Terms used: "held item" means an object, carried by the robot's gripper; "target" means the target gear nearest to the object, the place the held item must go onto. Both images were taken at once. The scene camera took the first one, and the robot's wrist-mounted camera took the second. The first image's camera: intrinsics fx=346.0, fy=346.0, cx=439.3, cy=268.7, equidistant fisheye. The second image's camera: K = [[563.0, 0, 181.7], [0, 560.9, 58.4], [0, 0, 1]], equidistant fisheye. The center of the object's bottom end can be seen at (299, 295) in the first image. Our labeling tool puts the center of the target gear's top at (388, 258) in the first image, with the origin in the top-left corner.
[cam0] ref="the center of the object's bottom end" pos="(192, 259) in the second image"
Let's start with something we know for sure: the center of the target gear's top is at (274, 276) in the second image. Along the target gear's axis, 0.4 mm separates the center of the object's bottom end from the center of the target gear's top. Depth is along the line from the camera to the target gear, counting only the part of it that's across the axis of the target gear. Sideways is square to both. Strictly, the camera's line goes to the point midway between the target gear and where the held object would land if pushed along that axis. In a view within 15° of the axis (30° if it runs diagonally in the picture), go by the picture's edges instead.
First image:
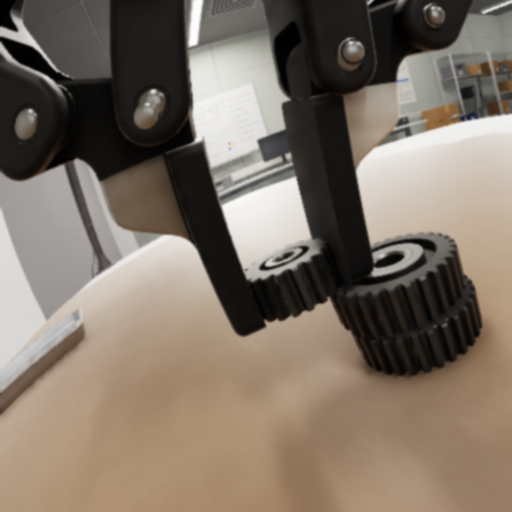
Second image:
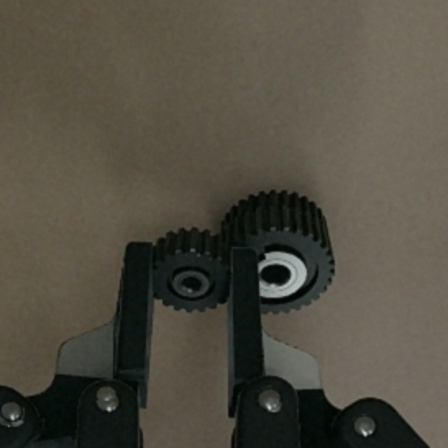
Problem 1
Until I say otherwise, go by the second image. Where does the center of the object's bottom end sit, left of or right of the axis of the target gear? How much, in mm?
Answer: Left, 22 mm
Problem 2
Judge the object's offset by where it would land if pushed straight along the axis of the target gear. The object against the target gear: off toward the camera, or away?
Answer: toward the camera
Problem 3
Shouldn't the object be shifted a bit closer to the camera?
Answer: No
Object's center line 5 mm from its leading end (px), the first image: (291, 275)
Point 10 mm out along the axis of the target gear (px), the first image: (375, 219)
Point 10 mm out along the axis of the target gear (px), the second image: (276, 302)
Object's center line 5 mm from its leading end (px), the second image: (191, 271)
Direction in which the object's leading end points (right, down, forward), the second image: [0.07, -0.35, 0.93]
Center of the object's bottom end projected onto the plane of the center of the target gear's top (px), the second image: (193, 258)
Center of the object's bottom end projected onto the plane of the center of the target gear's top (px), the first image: (300, 296)
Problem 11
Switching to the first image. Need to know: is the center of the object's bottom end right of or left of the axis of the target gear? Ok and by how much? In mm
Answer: Left, 23 mm
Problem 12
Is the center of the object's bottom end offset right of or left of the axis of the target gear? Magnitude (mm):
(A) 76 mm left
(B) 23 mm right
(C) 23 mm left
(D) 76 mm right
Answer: C
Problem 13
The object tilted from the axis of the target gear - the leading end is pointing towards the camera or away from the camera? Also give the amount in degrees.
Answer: Towards, 1 deg
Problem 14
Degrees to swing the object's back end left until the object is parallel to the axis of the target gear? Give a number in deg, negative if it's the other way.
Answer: 1
